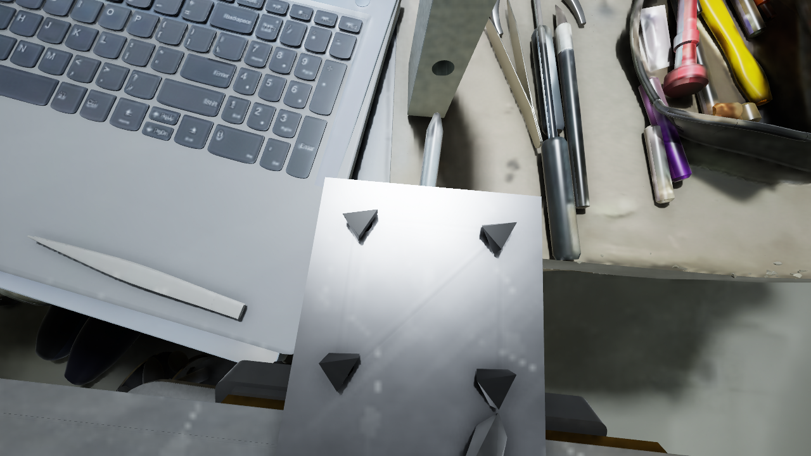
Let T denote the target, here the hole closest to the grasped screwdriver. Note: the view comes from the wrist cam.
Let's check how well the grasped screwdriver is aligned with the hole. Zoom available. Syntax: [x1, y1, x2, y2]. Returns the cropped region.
[350, 20, 520, 190]
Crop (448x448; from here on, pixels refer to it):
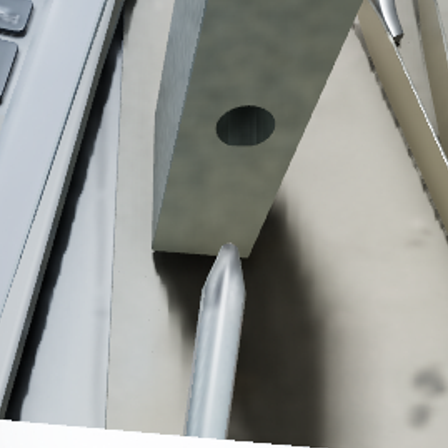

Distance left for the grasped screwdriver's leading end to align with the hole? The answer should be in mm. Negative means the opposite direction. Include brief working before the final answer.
Leading end at (230, 242), hole at (245, 127)
Gap along the axis ≈ 23.0 mm
Pushed straight in, it lands at (231, 126)
Its miss has a component of 14.4 px left
Scale that way ≈ 5.5 px/mm
Offset = 14.4 / 5.5 = 2.6 mm
So: -2.6

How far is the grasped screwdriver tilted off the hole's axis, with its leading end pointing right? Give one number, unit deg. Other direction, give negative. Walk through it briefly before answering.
Leading end at (230, 242)
30 mm back along its center line: (208, 407)
If it were straight, that would be at (230, 403)
The difference has a component of 22.1 px left
At about 5.77 px/mm, that's 22.1 / 5.77 = 3.8 mm
Its rear end leans asin(3.8 / 30) = 7° that way, so its leading end points right
So: 7

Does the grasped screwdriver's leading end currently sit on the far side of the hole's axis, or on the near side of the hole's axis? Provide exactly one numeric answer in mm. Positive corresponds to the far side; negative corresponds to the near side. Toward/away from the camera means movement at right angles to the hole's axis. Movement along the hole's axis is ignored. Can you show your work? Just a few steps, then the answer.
Leading end at (230, 242), hole at (245, 127)
Gap along the axis ≈ 23.0 mm
Pushed straight in, it lands at (231, 126)
Its miss has a component of 1.5 px to the near side
Scale that way ≈ 3.78 px/mm
Offset = 1.5 / 3.78 = 0.4 mm
So: -0.4

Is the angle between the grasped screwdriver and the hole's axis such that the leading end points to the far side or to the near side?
near side

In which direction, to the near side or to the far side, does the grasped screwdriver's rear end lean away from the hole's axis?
far side

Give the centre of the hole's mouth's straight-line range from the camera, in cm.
16.6 cm

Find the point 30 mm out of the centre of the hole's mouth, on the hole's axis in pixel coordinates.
(245, 279)

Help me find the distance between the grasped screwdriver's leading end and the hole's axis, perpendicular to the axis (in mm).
2.6 mm
